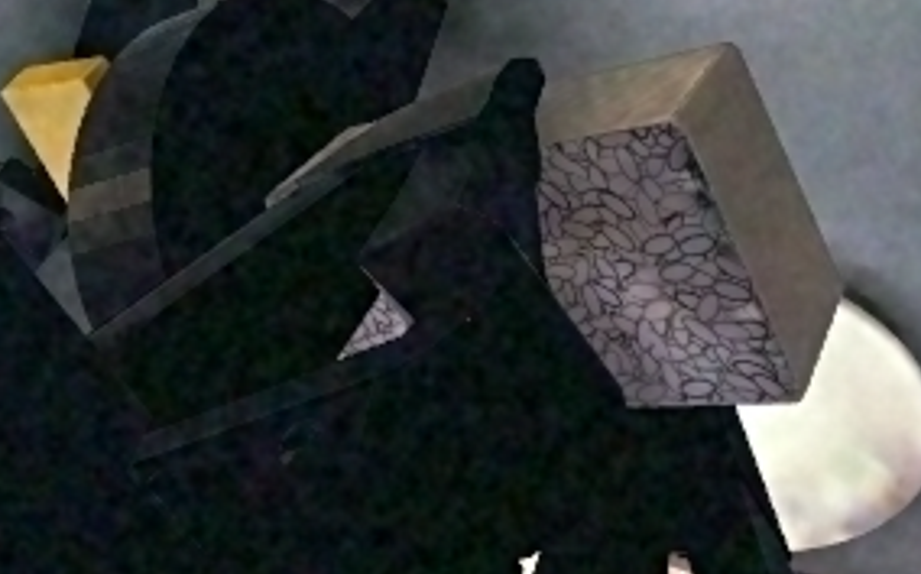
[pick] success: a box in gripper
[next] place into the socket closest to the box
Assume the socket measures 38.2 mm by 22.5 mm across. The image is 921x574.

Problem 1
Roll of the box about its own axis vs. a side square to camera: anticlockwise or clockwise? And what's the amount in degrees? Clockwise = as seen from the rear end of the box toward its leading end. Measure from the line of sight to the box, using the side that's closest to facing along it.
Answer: 29.1° anticlockwise
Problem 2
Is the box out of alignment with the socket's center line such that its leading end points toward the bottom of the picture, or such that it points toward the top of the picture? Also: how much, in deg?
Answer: 2.8° up
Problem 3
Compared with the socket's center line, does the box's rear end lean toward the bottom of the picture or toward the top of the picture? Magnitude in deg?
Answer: 2.8° down
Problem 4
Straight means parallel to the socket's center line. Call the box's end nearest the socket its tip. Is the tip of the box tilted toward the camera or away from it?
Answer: away
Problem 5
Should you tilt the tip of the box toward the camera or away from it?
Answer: toward
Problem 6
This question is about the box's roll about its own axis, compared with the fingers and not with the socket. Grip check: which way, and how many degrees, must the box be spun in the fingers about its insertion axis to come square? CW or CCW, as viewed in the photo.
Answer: CCW 14.0°
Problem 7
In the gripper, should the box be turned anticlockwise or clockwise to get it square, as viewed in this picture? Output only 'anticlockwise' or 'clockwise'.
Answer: anticlockwise
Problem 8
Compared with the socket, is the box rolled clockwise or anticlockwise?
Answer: Clockwise
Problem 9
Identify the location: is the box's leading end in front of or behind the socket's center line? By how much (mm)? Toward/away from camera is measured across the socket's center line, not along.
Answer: 4 mm in front
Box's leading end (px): (352, 265)
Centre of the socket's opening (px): (315, 186)
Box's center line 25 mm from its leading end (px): (470, 249)
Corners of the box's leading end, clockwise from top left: (259, 198), (344, 127), (436, 324), (361, 415)
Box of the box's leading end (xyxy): [259, 127, 436, 415]
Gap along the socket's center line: 8 mm
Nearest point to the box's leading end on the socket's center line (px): (354, 176)
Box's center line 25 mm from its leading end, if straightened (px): (481, 237)
